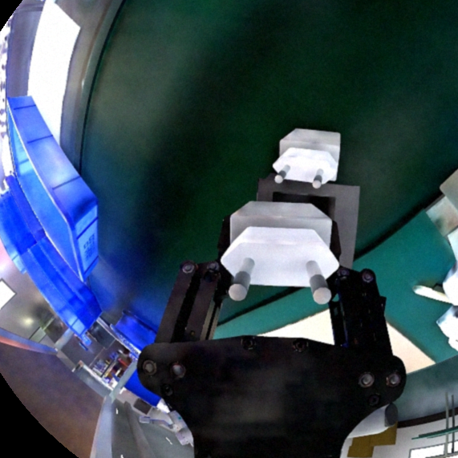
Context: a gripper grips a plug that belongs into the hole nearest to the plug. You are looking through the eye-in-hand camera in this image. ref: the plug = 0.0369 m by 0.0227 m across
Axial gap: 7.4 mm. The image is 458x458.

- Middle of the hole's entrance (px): (303, 214)
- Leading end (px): (279, 221)
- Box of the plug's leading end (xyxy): [247, 200, 312, 241]
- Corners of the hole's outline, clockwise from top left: (272, 191), (335, 195), (332, 236), (269, 232)
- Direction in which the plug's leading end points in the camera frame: [0.04, -0.10, 0.99]
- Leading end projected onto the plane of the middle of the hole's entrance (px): (279, 220)

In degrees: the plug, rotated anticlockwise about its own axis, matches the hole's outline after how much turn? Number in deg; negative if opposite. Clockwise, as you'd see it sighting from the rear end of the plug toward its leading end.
-2

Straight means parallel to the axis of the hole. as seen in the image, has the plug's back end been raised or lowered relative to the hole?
it's been lowered.

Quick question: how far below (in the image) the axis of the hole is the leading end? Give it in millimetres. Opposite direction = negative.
3.7

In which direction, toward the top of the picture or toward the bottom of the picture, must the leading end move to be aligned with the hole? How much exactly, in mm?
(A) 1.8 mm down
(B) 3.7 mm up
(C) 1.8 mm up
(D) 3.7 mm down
B

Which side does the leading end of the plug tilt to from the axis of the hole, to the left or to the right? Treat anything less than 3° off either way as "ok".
ok

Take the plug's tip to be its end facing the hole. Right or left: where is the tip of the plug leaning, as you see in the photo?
right

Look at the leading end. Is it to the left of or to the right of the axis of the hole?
Left

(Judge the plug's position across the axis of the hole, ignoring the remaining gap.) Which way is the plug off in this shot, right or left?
It's off to the left.
